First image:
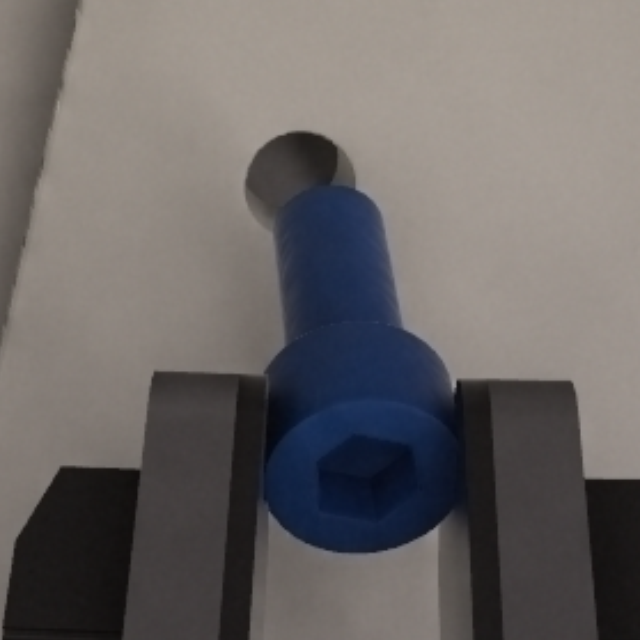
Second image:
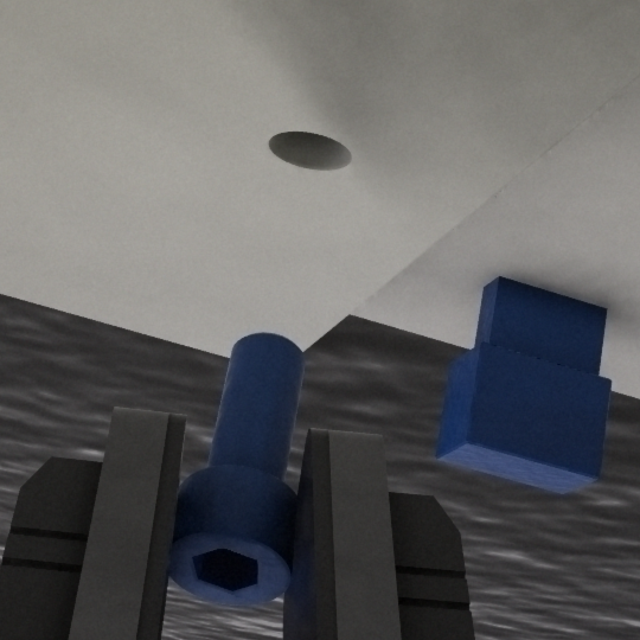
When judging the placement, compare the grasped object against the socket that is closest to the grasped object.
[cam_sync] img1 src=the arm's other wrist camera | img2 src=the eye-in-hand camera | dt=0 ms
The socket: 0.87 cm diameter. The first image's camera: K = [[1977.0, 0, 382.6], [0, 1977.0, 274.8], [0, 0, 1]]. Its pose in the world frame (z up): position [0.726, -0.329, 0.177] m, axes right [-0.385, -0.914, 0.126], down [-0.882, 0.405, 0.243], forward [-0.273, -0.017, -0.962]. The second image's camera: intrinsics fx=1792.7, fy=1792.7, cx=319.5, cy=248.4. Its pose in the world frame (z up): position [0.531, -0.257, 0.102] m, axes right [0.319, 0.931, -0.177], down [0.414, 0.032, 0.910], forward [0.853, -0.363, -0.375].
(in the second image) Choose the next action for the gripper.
Tilt the grasped object's rear end 21° away from the camera, pivoting on its leading end. Move the grasped object 0.17 cm towards the camera. Then guide it straight in.
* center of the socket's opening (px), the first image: (300, 186)
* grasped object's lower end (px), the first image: (328, 227)
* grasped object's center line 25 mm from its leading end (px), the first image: (362, 461)
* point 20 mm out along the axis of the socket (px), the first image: (324, 242)
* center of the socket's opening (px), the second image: (309, 152)
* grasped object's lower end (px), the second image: (269, 354)
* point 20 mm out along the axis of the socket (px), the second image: (275, 324)
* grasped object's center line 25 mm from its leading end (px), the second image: (230, 555)
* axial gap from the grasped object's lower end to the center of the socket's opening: 2.28 cm
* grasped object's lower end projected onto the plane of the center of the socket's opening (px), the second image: (308, 159)
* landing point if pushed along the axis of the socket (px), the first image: (300, 165)
